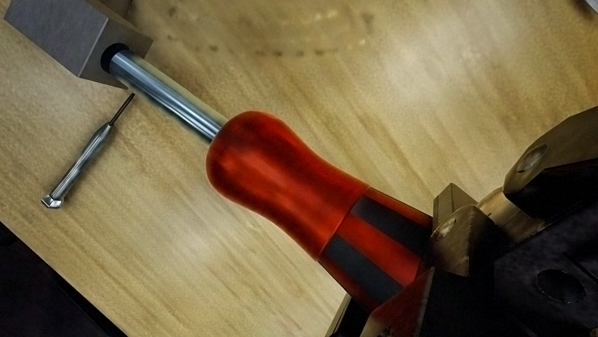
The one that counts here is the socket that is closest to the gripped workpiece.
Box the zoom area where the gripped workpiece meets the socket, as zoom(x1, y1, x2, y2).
zoom(70, 10, 190, 130)
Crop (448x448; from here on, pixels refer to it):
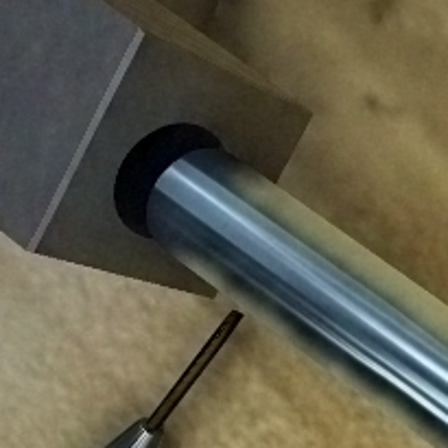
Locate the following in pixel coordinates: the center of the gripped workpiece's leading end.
[196, 200]
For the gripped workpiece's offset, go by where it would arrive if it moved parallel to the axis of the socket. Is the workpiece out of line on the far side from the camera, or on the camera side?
On the far side from the camera, 2.2 mm.
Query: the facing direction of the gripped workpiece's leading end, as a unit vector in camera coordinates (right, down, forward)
[-0.80, -0.56, 0.23]
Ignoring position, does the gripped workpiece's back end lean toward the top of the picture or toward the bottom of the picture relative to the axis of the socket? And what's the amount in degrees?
1° up
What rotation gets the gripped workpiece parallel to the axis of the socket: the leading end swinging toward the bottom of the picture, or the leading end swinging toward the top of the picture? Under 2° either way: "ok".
ok
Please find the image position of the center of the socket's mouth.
[172, 182]
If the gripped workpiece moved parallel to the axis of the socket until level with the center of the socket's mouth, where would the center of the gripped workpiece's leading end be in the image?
[187, 193]
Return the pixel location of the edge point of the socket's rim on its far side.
[211, 211]
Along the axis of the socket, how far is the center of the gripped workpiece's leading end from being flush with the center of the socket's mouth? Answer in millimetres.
1.2 mm
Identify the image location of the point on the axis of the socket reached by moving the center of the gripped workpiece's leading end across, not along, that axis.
[181, 188]
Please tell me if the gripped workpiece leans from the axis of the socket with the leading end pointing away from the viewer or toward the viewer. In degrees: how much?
1° away
